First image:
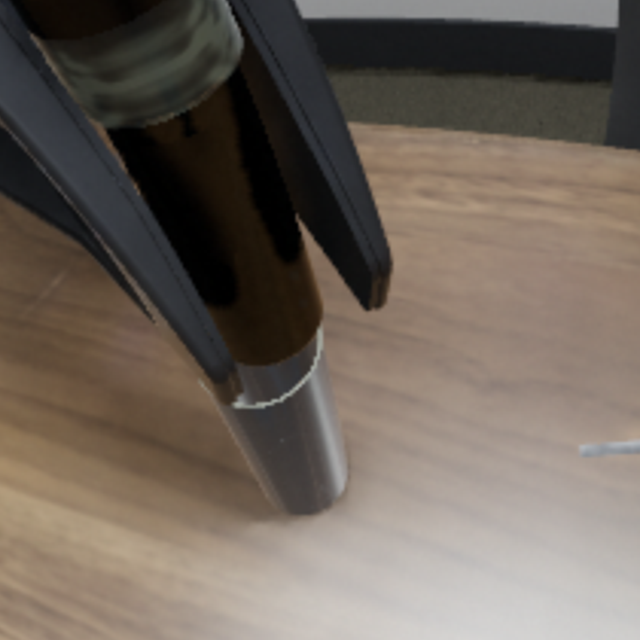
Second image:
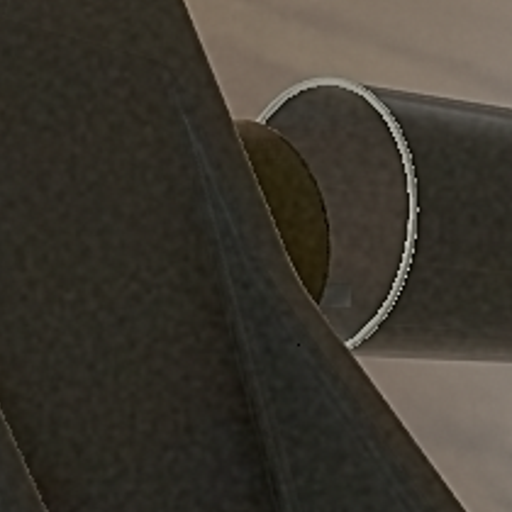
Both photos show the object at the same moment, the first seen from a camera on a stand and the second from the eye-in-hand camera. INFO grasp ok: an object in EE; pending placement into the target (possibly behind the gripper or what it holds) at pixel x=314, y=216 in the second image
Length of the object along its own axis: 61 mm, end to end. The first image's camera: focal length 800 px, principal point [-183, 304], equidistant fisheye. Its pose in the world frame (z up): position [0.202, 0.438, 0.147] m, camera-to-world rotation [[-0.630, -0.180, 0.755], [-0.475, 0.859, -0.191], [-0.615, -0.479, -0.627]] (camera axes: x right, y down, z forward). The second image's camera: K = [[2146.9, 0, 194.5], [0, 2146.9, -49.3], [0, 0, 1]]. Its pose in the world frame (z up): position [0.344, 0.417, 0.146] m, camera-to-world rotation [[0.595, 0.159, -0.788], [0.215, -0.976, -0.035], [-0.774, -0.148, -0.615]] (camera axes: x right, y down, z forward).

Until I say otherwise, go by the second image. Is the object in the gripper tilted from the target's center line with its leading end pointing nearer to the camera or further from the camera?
Further
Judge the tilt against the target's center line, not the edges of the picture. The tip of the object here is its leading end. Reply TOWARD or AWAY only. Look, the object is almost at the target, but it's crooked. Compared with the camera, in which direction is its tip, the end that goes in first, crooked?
AWAY
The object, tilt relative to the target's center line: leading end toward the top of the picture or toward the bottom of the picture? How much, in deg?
9° up
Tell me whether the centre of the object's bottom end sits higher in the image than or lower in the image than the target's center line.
Lower
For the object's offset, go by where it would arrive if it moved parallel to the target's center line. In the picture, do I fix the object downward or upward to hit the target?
Fix it upward in the picture.
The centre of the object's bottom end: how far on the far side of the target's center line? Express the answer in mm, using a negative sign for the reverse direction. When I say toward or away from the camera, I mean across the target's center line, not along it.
2.2
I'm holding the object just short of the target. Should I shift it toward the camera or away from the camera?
I should shift it toward the camera.
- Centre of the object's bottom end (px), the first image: [267, 318]
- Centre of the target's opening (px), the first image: [255, 342]
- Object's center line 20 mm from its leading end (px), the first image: [225, 214]
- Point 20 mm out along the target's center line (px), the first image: [222, 266]
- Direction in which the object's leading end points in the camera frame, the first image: [0.61, 0.61, 0.51]
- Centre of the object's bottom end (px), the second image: [248, 236]
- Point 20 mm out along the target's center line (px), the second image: [76, 192]
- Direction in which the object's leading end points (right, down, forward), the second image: [0.73, 0.00, 0.68]
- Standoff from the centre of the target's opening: 3.8 mm
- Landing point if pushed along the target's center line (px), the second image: [291, 239]
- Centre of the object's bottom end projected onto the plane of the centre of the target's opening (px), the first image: [272, 331]
